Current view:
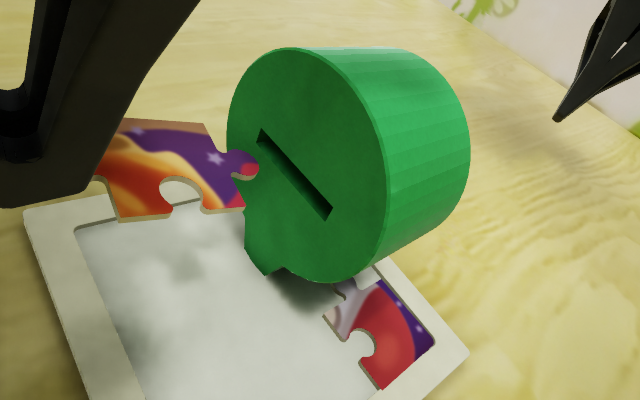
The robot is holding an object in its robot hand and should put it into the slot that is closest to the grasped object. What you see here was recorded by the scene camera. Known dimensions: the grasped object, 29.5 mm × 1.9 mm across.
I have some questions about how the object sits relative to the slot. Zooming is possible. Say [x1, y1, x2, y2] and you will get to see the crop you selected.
[10, 0, 370, 360]
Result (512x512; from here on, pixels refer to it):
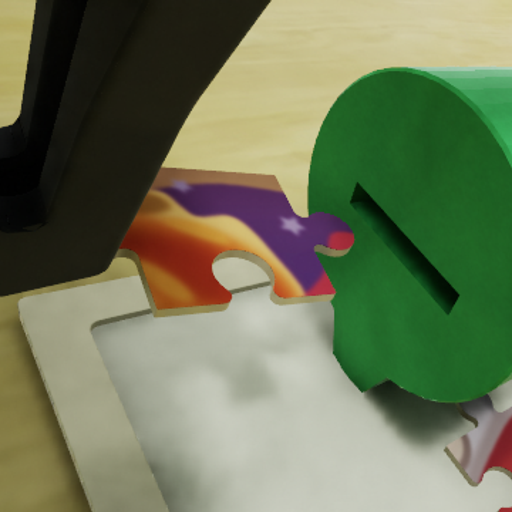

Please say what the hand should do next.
Swing the object's back end 11 degrees toward the bottom of the picture, pivoting on its leading end. Roll it 5 degrees anticlockwise, as seen from its back end. Move the object 4.8 mm toward the bottom of the picture and 6.2 mm nearer to the camera. Then slide it straight in.

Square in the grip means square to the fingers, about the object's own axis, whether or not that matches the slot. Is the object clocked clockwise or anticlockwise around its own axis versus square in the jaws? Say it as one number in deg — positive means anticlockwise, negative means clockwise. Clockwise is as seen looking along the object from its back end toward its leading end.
0

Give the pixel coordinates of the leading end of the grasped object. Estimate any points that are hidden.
[349, 234]

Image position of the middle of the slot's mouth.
[400, 246]

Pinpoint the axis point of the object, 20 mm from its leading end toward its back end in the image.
[253, 234]

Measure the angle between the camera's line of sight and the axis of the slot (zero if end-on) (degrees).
51

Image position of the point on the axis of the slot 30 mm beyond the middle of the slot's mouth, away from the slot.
[262, 284]

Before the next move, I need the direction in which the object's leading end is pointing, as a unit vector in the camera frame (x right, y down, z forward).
[0.72, -0.06, 0.69]

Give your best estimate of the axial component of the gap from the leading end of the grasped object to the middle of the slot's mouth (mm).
6.6

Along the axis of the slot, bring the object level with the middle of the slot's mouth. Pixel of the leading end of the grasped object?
[376, 227]

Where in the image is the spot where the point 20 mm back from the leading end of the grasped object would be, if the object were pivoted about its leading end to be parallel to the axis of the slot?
[256, 256]
